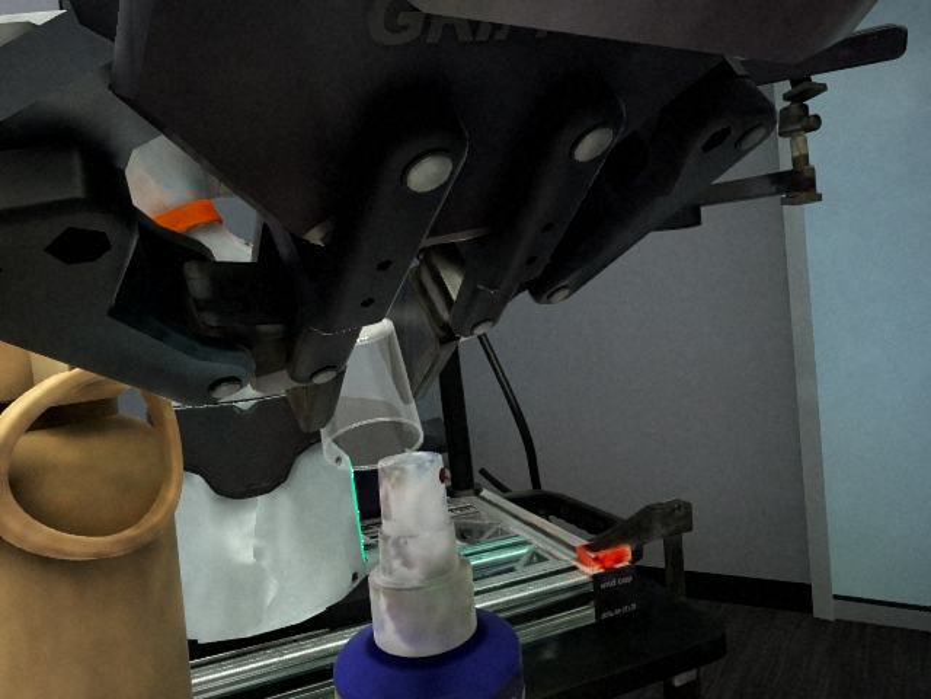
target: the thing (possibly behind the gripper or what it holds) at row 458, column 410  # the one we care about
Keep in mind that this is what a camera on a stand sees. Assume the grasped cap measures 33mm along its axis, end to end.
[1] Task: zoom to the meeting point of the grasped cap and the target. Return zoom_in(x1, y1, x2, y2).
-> zoom_in(280, 300, 480, 500)
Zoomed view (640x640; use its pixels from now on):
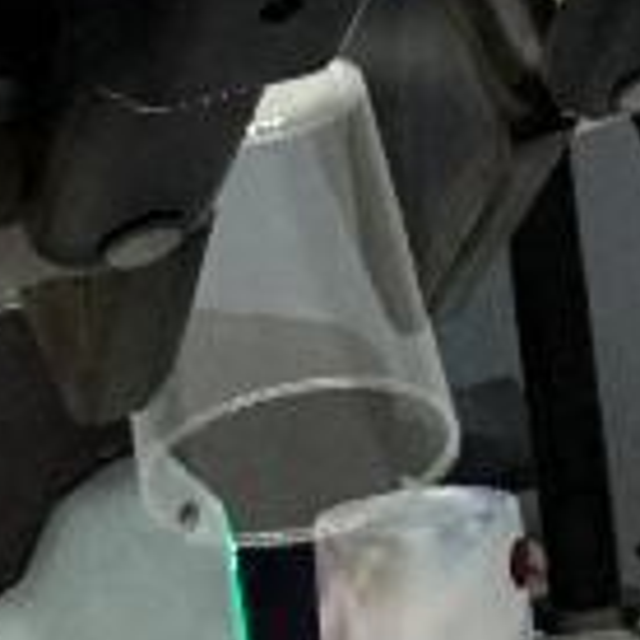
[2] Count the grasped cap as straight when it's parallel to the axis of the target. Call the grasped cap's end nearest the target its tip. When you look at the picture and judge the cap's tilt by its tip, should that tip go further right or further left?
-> The tip should go further left.
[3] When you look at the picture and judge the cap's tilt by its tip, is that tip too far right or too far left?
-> The tip is too far right.
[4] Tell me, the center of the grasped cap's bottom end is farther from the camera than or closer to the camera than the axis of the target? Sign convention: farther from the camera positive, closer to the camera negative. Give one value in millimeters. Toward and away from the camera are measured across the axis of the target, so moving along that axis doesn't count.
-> 2.6
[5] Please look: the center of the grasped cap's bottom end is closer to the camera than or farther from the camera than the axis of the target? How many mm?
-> farther, 2.6 mm
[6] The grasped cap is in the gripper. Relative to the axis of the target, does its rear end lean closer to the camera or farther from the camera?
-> closer
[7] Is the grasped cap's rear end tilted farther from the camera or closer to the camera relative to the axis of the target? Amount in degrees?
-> closer, 18°
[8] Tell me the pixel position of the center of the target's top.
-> (416, 508)
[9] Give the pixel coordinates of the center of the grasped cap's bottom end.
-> (301, 460)
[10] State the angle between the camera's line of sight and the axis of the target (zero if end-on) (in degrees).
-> 79°
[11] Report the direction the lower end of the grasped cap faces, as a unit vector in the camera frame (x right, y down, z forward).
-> [0.11, 0.93, 0.34]
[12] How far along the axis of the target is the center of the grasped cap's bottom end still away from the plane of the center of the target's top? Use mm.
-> 4.6 mm
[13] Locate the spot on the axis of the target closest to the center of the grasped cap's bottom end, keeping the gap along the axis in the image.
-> (412, 453)
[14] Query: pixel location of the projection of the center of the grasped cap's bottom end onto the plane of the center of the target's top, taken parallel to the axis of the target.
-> (306, 514)
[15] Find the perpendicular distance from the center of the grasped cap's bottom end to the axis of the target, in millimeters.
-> 9.6 mm
